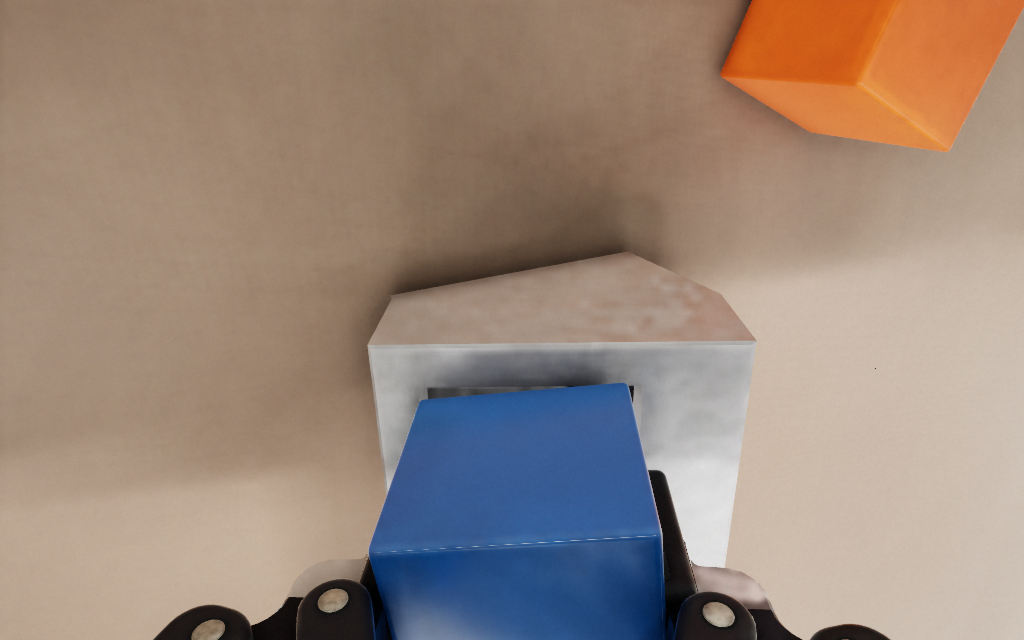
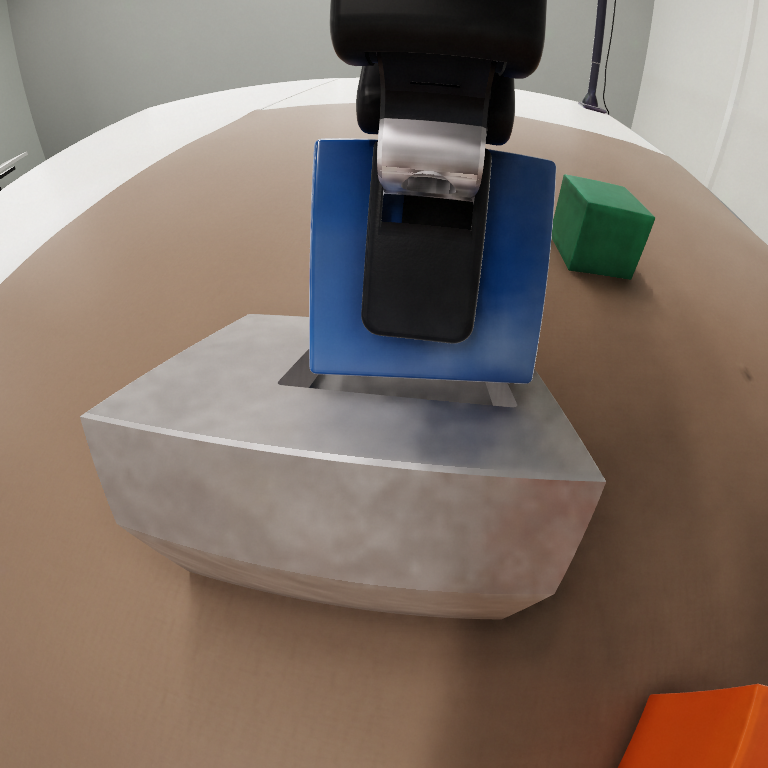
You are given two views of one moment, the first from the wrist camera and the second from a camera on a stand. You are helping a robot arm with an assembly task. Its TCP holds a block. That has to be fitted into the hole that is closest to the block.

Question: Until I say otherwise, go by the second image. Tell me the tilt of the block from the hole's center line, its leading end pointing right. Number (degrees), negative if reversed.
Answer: +0.6

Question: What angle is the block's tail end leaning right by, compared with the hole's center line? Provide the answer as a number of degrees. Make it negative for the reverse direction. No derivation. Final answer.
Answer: -0.6

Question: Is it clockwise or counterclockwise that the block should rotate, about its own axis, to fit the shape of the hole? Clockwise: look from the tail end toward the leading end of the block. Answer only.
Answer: clockwise

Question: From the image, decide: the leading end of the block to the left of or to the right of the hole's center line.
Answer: right

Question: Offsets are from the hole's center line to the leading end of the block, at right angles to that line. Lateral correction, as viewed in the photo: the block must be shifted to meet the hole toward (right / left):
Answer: Left

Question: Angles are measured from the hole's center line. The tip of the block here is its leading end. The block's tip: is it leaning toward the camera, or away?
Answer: toward

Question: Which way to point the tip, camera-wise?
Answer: Away from the camera.

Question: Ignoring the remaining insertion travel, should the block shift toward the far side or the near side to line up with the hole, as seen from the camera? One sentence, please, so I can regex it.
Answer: It should shift toward the far side.

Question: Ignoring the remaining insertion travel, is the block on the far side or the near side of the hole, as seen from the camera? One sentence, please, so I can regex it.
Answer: It is on the near side.
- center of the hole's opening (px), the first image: [531, 478]
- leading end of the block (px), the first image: [533, 474]
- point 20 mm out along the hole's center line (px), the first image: [531, 534]
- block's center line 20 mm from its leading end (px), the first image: [531, 531]
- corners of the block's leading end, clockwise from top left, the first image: [418, 397], [628, 379], [638, 544], [452, 556]
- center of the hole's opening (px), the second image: [403, 356]
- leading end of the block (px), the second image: [416, 348]
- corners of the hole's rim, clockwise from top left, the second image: [331, 325], [486, 339], [518, 407], [275, 384]
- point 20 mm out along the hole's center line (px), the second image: [408, 283]
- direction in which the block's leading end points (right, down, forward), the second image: [-0.05, 0.93, 0.36]
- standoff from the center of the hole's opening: 2.7 mm
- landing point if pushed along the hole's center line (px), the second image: [415, 358]
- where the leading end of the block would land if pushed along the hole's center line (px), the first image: [533, 468]

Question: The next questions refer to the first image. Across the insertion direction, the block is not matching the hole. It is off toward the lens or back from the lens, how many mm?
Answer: Toward the lens, 3.3 mm.

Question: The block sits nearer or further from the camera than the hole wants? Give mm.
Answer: Nearer, 3.3 mm.
